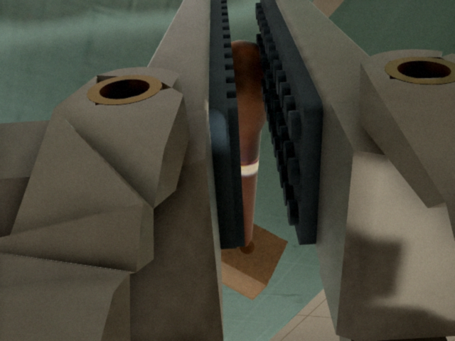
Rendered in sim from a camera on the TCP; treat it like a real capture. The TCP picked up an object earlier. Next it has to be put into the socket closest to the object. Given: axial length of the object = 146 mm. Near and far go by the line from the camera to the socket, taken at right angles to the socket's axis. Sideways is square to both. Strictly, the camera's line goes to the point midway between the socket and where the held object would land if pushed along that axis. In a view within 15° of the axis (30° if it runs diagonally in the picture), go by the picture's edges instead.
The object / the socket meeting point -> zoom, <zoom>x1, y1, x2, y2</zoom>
<zoom>200, 200, 300, 300</zoom>
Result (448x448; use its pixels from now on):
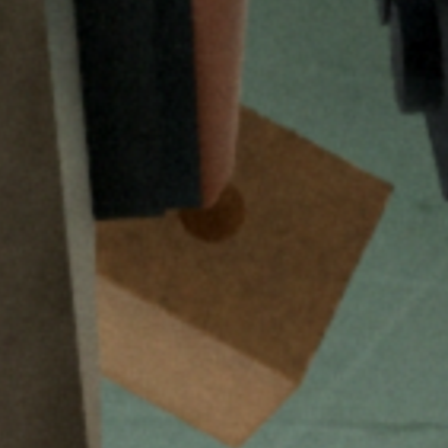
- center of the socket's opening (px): [211, 209]
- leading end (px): [200, 192]
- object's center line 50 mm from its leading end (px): [198, 44]
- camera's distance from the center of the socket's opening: 24.5 cm
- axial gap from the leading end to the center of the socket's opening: 16.3 mm
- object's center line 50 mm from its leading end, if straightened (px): [280, 37]
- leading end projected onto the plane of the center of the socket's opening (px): [181, 230]
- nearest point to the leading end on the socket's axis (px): [232, 170]
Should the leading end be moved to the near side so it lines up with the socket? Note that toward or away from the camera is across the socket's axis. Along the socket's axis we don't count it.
no
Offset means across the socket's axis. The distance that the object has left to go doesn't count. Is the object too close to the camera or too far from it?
Too close
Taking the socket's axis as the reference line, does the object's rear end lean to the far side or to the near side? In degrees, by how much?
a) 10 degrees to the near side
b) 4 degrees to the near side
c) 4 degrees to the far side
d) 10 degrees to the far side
b
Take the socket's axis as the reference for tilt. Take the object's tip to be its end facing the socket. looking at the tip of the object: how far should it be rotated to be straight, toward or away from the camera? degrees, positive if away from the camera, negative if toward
-4°
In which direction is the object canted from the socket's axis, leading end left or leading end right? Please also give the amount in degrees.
right, 7 degrees
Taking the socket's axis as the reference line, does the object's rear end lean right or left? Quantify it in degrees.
left, 7 degrees
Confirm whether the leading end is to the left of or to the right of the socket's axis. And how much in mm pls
left, 1.9 mm
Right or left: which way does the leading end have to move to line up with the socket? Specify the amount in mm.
right, 1.9 mm
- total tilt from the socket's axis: 8 degrees
